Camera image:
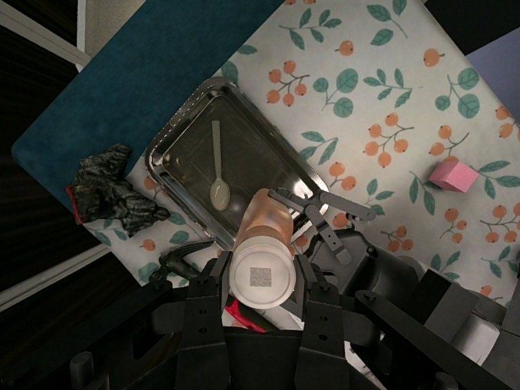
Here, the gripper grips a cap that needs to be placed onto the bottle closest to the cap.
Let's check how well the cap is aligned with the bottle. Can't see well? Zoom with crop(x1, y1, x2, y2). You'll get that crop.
crop(190, 200, 310, 320)
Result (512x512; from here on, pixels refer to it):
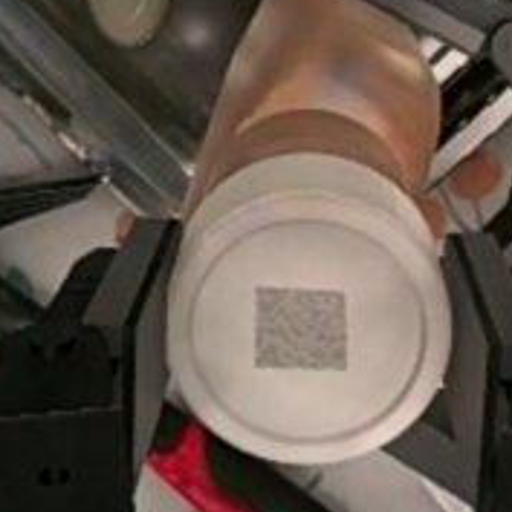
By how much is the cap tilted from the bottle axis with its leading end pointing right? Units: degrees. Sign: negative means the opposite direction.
1
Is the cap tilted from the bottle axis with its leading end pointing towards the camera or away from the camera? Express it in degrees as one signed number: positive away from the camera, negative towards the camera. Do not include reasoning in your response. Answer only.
0
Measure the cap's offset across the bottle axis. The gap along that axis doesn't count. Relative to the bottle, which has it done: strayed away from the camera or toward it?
away
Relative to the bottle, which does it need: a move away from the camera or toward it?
toward
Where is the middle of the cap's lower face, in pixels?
[307, 279]
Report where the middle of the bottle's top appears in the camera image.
[307, 248]
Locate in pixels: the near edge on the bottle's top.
[306, 137]
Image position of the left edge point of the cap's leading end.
[176, 279]
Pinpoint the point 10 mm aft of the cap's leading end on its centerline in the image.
[307, 308]
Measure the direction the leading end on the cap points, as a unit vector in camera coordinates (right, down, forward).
[0.02, -0.13, 0.99]
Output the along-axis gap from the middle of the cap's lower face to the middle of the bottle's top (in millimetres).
4.6
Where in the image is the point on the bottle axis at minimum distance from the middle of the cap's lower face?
[307, 260]
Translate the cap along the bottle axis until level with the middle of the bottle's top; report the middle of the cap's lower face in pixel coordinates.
[307, 267]
